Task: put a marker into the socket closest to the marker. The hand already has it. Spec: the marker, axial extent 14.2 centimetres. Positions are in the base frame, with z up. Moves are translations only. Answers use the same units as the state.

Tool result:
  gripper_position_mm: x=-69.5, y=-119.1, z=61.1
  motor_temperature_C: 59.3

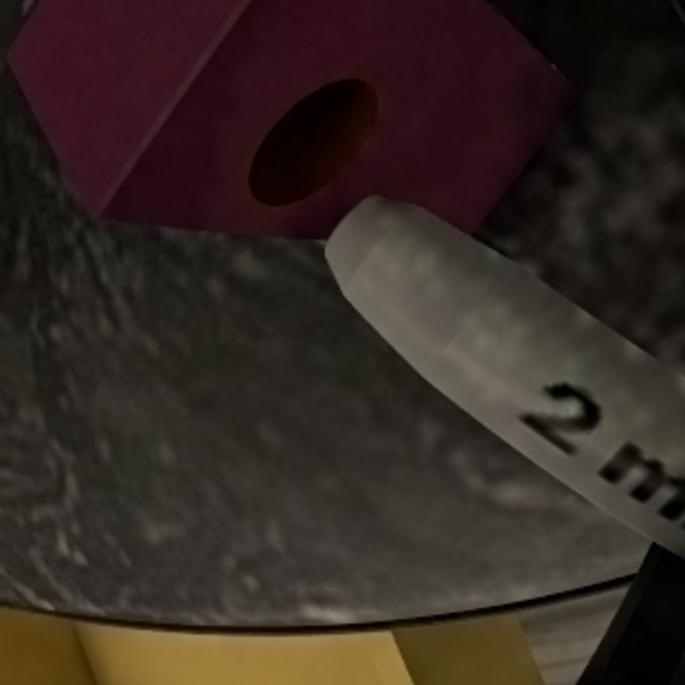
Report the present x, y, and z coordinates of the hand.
x=-69.5, y=-119.1, z=61.1
